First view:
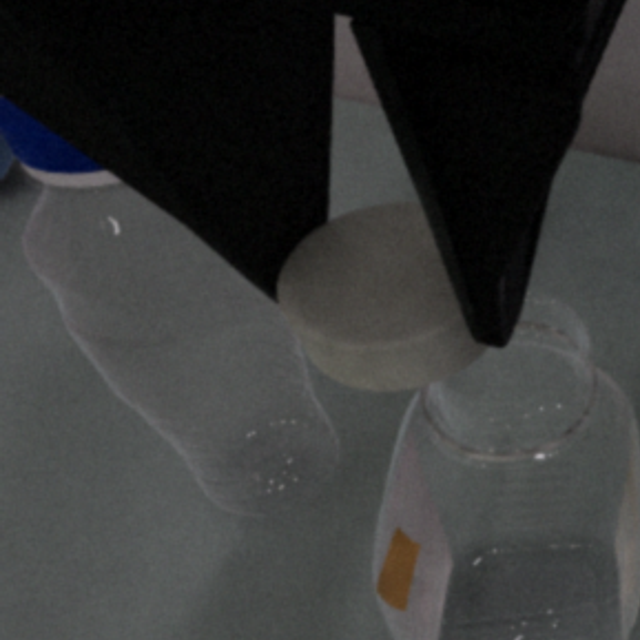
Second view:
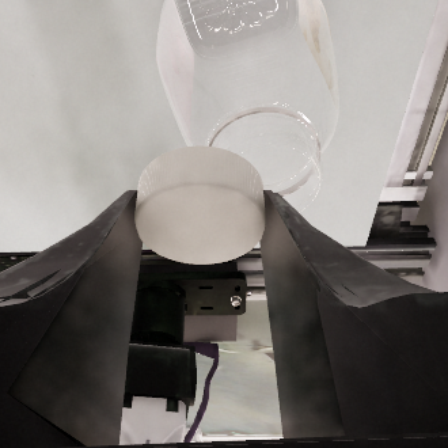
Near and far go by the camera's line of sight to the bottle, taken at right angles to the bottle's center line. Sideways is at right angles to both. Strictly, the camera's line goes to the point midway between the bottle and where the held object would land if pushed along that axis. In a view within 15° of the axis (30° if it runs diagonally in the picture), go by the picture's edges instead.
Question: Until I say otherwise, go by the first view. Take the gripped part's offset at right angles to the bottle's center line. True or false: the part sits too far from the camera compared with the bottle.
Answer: True
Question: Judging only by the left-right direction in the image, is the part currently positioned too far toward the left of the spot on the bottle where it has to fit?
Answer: Yes
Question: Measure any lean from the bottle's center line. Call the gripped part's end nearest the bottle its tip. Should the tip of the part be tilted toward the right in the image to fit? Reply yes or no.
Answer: no
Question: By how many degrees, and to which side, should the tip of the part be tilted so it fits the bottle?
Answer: 4° to the left
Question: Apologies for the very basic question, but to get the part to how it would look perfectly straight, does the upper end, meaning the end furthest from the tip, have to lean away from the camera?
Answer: Yes
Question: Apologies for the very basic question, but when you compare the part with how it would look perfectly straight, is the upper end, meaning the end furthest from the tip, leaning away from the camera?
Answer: No
